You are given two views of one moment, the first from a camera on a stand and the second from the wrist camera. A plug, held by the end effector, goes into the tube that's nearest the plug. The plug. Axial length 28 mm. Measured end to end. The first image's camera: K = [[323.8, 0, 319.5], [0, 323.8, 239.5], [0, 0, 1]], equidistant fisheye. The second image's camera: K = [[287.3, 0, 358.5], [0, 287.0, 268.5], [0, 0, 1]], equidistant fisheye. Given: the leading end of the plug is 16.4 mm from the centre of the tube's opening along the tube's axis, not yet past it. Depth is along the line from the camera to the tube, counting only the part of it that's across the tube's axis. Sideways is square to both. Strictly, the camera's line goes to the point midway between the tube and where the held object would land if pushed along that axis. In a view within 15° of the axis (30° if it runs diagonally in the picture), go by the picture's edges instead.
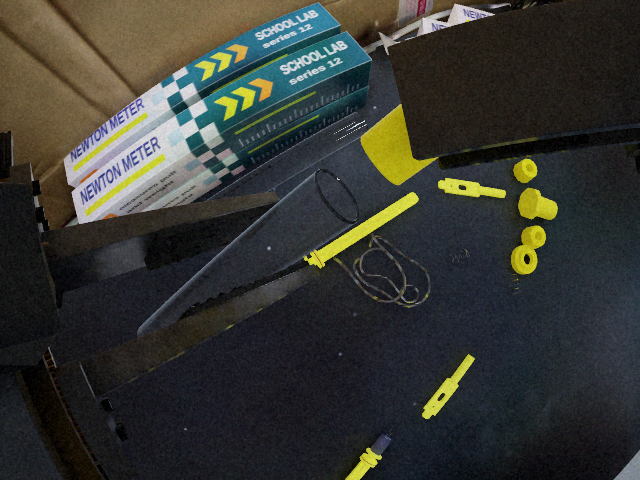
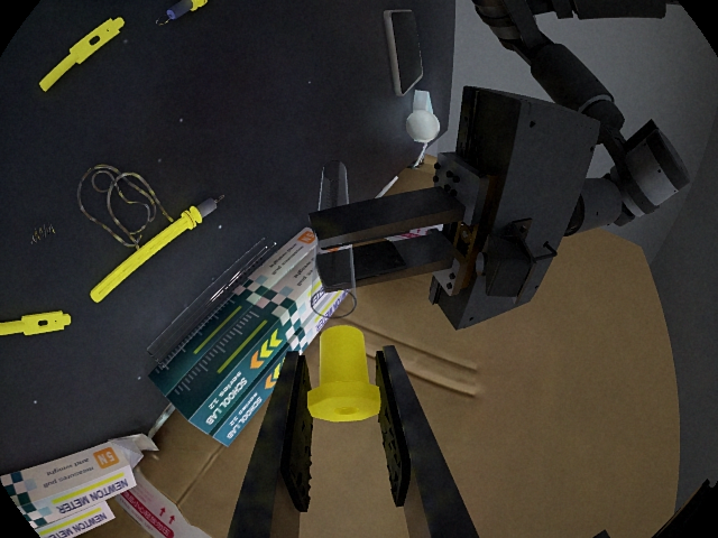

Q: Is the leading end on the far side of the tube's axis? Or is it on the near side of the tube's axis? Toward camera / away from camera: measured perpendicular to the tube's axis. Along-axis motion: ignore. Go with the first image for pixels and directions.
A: near side

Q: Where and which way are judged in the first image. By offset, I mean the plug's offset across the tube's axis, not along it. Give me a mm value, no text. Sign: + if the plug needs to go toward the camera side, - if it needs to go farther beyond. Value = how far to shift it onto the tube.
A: -2.8

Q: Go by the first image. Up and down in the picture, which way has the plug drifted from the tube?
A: Up

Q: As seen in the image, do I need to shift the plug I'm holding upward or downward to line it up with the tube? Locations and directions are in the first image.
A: downward

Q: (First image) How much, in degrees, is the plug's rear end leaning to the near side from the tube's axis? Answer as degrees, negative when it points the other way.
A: 0

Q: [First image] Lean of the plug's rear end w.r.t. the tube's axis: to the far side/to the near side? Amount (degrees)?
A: 0°

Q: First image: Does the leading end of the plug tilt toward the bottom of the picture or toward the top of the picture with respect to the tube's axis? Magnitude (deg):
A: down, 2°

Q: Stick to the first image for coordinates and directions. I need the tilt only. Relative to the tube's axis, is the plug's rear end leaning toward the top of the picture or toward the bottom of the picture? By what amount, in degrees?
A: up, 2°
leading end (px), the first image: [380, 160]
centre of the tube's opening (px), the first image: [338, 195]
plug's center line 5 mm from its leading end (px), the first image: [395, 149]
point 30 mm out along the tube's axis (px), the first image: [425, 133]
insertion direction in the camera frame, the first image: [-0.72, 0.48, 0.50]
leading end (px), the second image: [341, 337]
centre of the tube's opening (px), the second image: [333, 304]
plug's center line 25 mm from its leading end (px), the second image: [345, 401]
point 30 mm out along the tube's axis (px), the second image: [334, 370]
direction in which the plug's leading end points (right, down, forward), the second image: [-0.08, -0.68, 0.73]
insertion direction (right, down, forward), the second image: [-0.07, -0.66, 0.75]
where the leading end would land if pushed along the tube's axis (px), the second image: [340, 304]
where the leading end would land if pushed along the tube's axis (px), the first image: [333, 194]

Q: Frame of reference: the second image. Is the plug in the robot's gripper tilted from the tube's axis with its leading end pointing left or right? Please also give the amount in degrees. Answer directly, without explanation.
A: left, 1°
